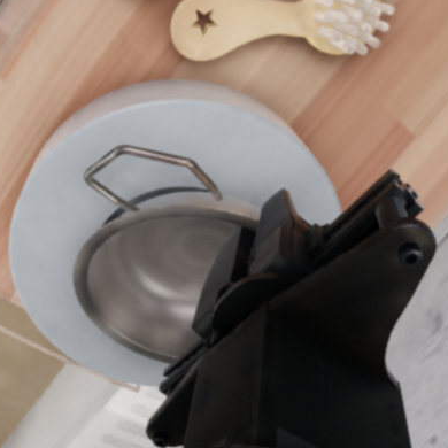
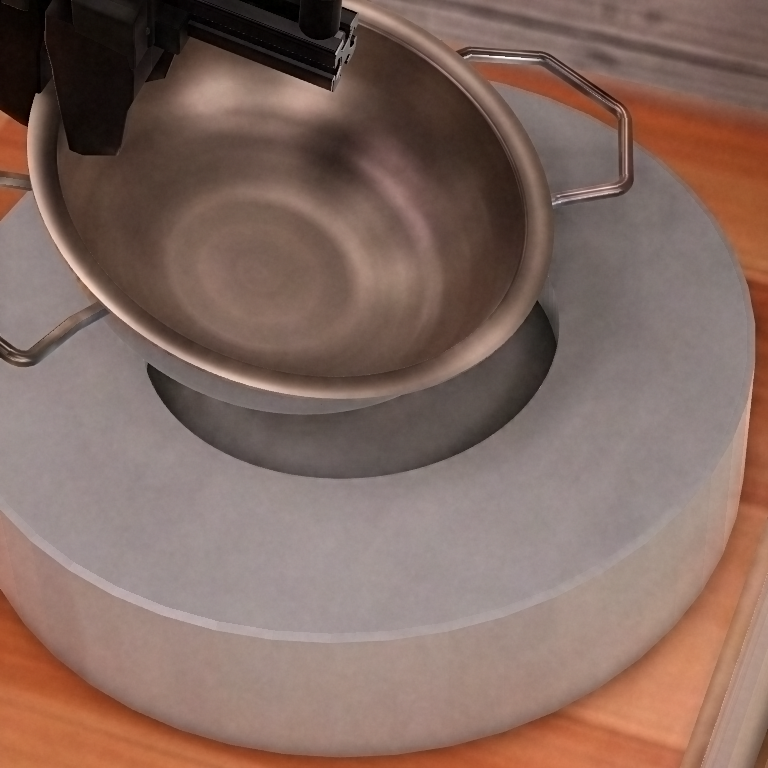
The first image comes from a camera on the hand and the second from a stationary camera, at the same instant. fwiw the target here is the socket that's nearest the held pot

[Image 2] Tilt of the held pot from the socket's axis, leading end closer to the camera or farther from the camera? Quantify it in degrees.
farther, 9.0°
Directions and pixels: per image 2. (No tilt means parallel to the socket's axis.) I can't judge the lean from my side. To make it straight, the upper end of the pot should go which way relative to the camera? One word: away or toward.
away
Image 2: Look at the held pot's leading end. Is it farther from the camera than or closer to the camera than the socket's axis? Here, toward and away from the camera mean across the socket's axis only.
farther
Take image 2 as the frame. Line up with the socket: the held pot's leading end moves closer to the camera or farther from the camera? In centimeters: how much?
closer, 0.68 cm
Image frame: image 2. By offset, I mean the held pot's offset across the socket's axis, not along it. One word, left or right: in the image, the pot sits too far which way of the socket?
left
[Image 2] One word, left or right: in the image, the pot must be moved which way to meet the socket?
right
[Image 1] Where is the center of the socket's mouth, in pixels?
[180, 268]
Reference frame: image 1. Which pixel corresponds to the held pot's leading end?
[204, 246]
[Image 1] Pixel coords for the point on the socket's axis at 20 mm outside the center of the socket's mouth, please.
[184, 295]
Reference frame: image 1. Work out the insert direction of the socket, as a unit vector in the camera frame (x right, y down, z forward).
[-0.24, -0.36, 0.90]
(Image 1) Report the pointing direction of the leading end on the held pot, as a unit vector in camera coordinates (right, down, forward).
[-0.02, -0.58, 0.81]
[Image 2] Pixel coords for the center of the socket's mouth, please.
[349, 321]
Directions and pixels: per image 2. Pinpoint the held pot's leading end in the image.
[259, 275]
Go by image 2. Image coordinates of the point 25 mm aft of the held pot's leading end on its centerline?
[291, 190]
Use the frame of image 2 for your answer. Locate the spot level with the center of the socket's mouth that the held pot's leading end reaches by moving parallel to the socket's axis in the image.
[262, 302]
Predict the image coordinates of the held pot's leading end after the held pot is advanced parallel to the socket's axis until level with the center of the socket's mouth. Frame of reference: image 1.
[202, 238]
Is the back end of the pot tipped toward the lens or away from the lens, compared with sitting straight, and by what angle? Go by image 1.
Away from the lens, 12.9°
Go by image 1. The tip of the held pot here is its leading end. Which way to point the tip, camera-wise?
Away from the camera.
